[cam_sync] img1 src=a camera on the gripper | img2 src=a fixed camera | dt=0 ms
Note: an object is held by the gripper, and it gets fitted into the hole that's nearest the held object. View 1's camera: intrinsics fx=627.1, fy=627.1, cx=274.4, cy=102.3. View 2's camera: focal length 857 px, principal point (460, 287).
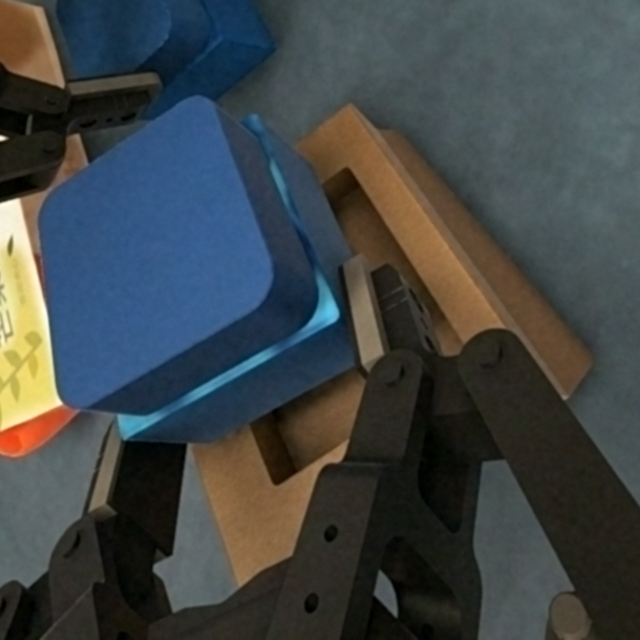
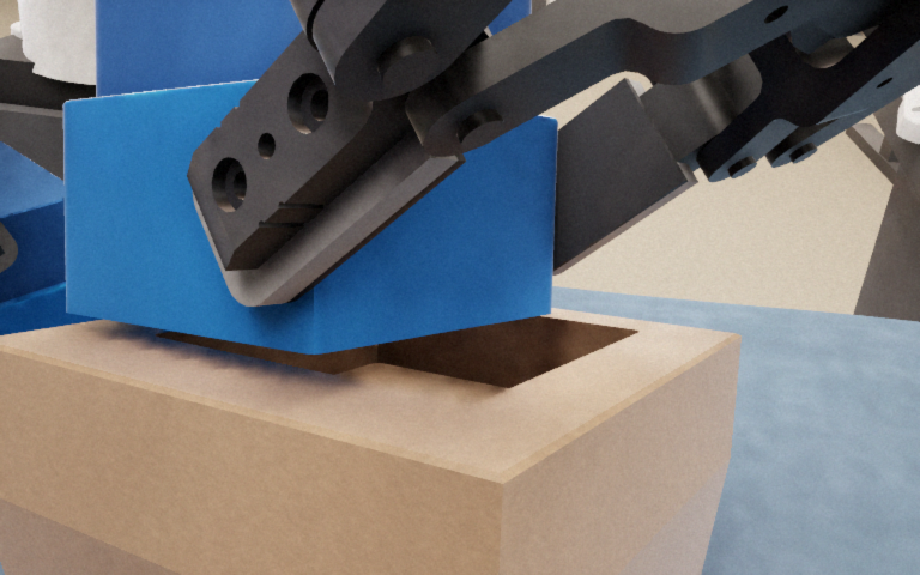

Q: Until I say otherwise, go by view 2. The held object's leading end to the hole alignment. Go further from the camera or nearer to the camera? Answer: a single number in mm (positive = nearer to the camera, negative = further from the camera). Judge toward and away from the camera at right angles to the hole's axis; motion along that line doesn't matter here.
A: -0.2
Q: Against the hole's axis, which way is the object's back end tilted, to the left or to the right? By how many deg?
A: 0.7° left
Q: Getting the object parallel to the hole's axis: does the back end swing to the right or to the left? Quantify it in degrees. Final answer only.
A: 0.7° right
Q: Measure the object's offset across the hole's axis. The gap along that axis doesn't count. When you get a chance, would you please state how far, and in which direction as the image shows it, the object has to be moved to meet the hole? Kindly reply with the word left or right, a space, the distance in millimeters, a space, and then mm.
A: right 17.4 mm
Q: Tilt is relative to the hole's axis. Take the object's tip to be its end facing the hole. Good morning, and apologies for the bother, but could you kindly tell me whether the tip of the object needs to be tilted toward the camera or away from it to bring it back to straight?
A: Away
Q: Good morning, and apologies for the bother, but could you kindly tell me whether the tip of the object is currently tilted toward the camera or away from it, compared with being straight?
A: Toward
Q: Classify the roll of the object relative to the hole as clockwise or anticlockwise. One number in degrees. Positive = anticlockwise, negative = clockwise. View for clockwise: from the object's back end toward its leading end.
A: -4.8
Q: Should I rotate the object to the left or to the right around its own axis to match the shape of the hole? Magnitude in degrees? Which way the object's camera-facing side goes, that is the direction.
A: 4.8° right
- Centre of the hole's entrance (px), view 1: (313, 314)
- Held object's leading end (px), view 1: (261, 292)
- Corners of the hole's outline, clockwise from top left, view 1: (192, 281), (347, 164), (473, 357), (274, 488)
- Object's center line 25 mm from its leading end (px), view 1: (217, 273)
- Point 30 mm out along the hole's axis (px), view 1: (263, 299)
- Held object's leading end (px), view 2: (318, 312)
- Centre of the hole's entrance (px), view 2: (412, 332)
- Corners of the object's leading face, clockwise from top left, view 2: (61, 312), (321, 288), (555, 313), (313, 355)
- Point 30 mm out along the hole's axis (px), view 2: (417, 171)
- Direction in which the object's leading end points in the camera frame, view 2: [-0.02, 1.00, 0.10]
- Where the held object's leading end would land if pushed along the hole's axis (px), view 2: (318, 331)
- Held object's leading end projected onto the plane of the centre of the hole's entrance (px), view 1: (266, 294)
